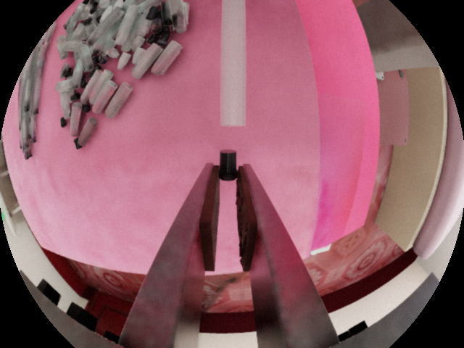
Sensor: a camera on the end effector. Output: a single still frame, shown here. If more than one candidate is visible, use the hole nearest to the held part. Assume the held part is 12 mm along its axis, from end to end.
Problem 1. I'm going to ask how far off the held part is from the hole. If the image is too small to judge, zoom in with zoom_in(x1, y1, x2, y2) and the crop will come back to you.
zoom_in(180, 100, 280, 200)
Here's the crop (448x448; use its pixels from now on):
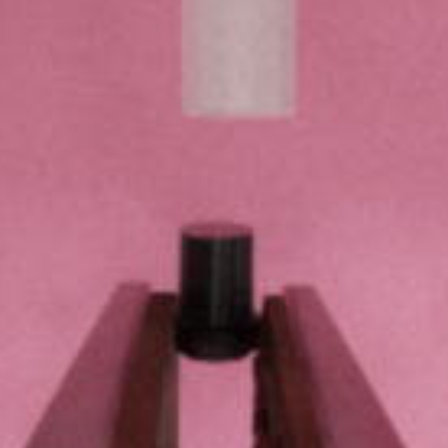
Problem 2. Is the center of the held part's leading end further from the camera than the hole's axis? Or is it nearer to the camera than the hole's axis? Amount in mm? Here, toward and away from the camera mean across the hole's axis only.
Can't tell exactly from this view: somewhere between 2.0 mm nearer and 15.0 mm further. A closer look or another angle would help.
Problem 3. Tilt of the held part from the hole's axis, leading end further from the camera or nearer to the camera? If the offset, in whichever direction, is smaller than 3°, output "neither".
neither
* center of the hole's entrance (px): [238, 113]
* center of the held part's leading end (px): [216, 229]
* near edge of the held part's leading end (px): [216, 238]
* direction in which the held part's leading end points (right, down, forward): [0.01, -0.93, -0.36]
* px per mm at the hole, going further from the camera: 0.8
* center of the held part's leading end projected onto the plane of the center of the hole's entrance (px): [216, 111]
